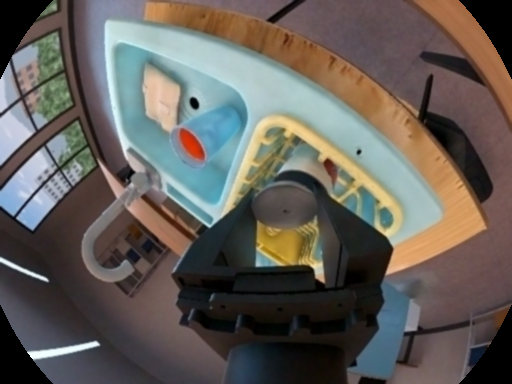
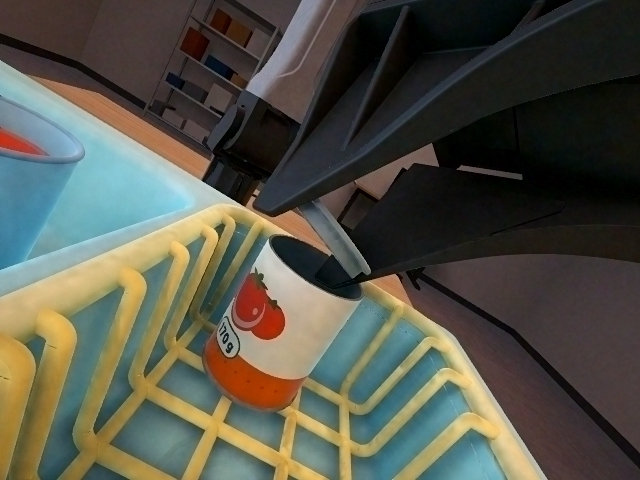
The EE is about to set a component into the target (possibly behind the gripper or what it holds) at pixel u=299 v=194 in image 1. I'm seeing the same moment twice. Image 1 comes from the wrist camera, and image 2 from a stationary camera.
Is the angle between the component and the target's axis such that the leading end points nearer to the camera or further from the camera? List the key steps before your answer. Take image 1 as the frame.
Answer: Leading end at x=284, y=202
10 mm back along its center line: x=285, y=213
If it were straight, that would be at x=279, y=212
The difference has a component of 1.1 px nearer to the camera
At about 0.87 px/mm, that's 1.1 / 0.87 = 1.3 mm
Its back end leans asin(1.3 / 10) = 7° that way, so its leading end points further from the camera
=> further
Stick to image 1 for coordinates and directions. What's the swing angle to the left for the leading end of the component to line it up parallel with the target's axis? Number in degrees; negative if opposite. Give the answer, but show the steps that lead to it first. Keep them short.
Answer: Leading end at x=284, y=202
10 mm back along its center line: x=285, y=213
If it were straight, that would be at x=279, y=212
The difference has a component of 5.7 px to the right
At about 1.48 px/mm, that's 5.7 / 1.48 = 3.9 mm
Its back end leans asin(3.9 / 10) = 23° that way, so its leading end points to the left
=> -23
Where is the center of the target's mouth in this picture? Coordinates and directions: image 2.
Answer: x=317, y=265
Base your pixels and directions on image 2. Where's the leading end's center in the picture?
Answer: x=318, y=235
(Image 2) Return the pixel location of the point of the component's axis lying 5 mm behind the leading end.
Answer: x=329, y=227
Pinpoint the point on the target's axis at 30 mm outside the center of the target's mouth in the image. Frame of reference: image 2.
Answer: x=357, y=202
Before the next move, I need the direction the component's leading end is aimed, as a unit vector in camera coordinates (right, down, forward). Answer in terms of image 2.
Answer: [-0.79, 0.61, 0.00]
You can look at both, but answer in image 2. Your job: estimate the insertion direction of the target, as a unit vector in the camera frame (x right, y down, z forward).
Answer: [-0.52, 0.82, 0.23]
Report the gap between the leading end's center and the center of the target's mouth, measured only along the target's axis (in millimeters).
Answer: 11.7
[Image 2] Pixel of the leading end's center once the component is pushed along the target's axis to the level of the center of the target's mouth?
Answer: x=303, y=260
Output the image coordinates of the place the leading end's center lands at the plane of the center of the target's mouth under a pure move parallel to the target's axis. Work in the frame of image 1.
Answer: x=290, y=192
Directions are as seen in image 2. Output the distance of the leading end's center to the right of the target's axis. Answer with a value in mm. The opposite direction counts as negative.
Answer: -5.7
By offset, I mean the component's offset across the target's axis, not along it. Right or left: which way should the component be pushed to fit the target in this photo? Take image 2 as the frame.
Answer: It should be pushed to the right.
